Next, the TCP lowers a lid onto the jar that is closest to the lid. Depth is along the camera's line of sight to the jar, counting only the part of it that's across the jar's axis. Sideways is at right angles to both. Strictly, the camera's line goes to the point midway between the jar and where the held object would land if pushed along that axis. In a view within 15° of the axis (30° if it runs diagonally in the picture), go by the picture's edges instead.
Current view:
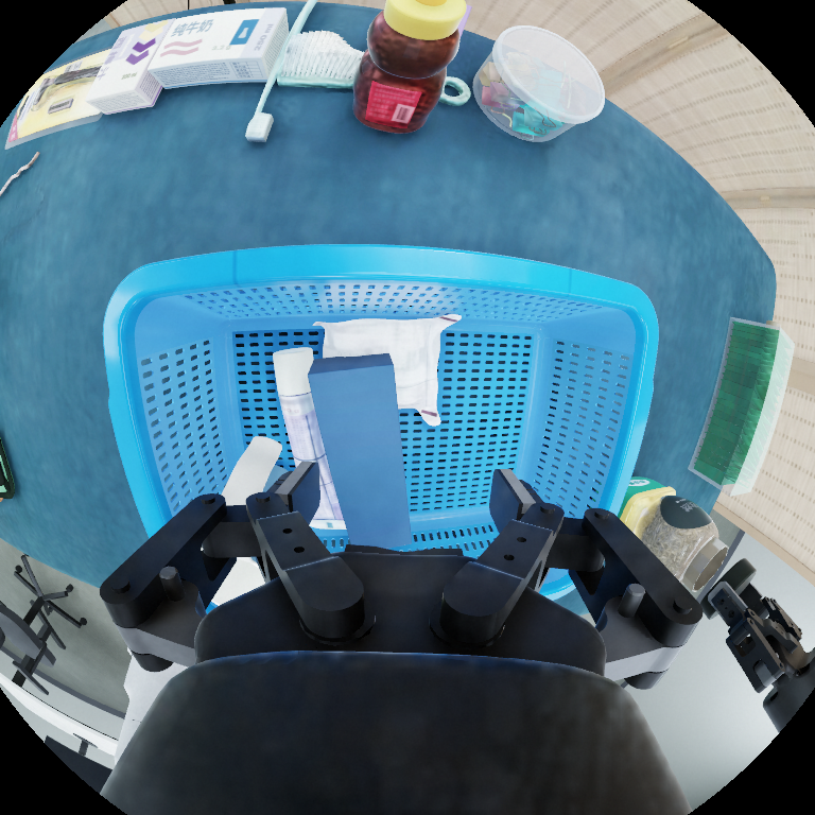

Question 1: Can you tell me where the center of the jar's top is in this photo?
[711, 569]

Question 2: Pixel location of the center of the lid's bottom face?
[722, 582]

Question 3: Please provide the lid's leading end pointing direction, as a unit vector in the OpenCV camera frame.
[-0.14, -0.42, 0.90]

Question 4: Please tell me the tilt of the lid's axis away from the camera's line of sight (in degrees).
81

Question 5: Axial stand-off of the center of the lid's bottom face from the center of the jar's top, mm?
21.0 mm

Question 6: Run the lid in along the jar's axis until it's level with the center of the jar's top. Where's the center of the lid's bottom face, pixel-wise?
[709, 570]

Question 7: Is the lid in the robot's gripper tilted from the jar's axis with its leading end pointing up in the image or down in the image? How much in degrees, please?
7° up

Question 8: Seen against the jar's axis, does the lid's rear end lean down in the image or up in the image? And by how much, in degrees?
7° down

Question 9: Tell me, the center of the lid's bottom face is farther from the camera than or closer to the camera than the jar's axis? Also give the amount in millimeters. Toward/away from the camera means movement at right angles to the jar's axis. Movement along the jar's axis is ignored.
Unclear from this view: somewhere between 15.0 mm closer and 6.0 mm farther. A closer look or another angle would help.
